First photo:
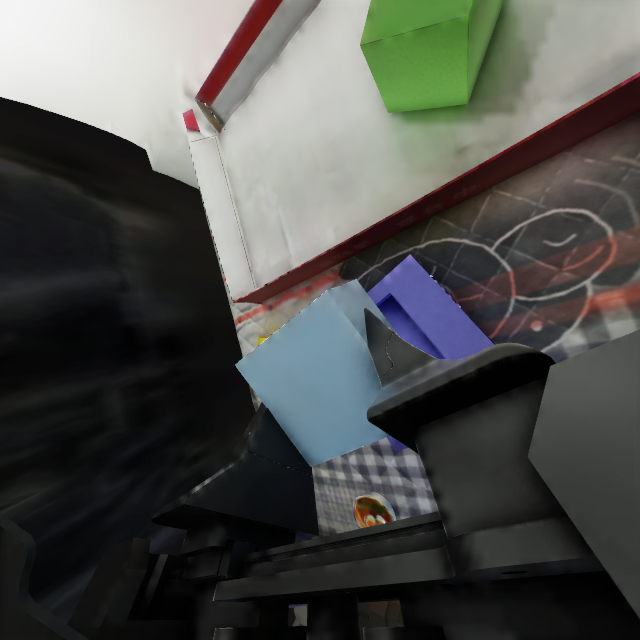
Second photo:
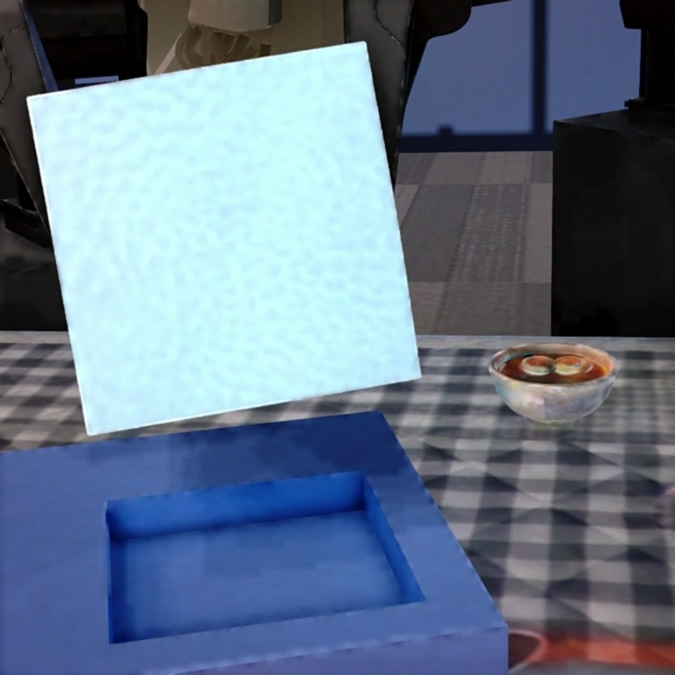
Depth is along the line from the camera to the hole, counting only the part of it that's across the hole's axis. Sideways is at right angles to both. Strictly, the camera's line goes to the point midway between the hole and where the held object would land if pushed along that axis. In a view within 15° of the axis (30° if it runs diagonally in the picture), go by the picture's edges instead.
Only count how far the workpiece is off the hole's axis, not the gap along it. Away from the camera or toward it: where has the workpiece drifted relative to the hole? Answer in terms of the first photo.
Away from it
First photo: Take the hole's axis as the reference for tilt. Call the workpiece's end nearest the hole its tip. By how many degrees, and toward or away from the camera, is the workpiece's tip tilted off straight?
7 degrees, away from the camera.
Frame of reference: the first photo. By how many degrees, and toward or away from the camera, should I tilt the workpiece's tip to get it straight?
7 degrees, toward the camera.
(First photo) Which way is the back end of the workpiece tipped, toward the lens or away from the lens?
Toward the lens
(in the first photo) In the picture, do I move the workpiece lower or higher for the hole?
Move it lower in the picture.
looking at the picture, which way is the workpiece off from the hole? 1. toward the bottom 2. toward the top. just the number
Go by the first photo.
2
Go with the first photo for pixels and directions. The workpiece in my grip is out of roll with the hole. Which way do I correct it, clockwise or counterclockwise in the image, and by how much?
Counterclockwise, by 5°.
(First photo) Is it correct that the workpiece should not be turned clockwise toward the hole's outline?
Yes
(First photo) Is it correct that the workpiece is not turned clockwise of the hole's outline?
No
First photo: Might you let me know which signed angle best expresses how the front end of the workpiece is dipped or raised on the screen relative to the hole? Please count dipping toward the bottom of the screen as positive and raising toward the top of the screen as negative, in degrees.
-14°
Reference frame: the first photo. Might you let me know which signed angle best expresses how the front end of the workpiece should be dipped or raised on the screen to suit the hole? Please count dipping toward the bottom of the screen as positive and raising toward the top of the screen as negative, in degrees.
+14°
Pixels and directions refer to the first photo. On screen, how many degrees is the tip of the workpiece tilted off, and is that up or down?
14°, up
